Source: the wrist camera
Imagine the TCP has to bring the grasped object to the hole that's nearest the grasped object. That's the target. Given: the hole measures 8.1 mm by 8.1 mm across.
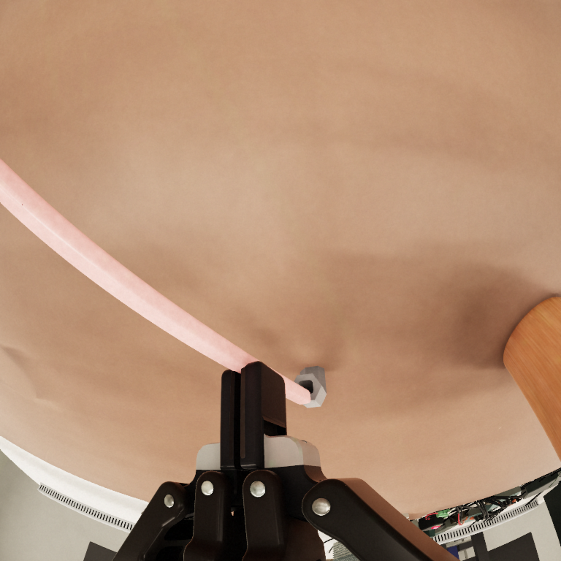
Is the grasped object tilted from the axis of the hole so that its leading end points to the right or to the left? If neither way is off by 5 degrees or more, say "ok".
right

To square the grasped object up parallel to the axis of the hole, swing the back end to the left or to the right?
right

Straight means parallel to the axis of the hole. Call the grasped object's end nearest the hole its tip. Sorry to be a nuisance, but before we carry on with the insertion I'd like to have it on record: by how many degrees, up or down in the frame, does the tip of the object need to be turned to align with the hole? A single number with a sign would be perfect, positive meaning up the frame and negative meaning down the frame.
+5°

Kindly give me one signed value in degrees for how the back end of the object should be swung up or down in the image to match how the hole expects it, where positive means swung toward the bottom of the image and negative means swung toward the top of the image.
+5°

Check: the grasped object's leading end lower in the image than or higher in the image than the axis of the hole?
lower

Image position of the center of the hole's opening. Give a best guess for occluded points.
(305, 387)

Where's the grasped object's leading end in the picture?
(305, 398)

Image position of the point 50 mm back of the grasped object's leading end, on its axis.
(257, 372)

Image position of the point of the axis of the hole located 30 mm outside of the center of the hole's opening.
(295, 376)

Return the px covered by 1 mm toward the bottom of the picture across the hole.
1.8

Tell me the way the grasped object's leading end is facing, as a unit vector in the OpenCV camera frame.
[0.45, 0.54, 0.71]

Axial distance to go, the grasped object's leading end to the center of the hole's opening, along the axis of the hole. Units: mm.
Can't tell exactly from nearly end-on: roughly 0 to 10 mm. A look from the side would help.

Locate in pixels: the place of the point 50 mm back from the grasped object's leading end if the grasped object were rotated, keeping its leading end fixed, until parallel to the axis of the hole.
(285, 380)

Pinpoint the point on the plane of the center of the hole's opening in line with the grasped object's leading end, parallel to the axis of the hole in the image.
(305, 398)
